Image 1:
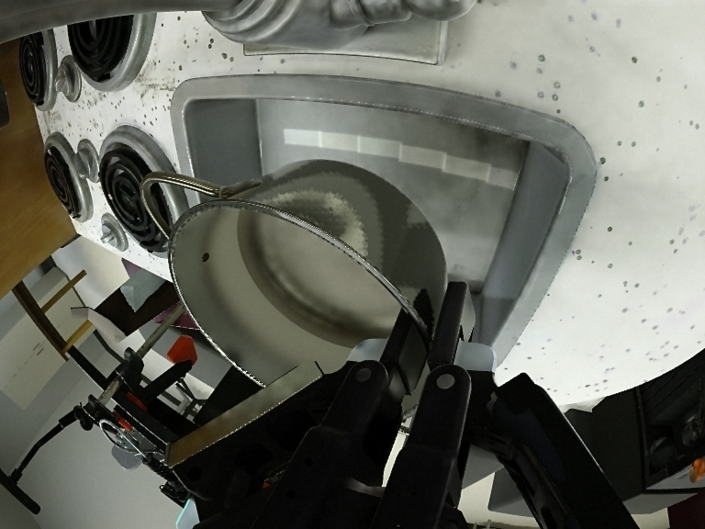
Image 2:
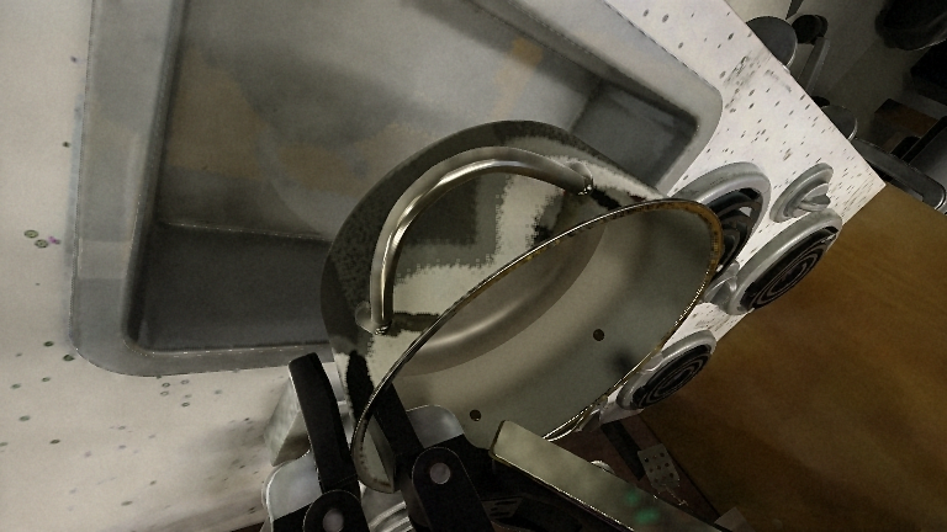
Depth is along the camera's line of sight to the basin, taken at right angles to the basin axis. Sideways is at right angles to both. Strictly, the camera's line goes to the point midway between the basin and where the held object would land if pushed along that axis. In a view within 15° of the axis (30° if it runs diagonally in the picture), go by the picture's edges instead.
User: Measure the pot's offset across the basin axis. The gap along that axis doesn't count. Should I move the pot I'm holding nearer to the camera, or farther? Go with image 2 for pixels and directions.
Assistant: I should move it farther.

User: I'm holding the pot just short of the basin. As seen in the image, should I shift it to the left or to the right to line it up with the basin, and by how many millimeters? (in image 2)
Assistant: To the right, 9 mm

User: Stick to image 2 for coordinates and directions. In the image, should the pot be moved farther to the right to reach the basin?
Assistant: Yes
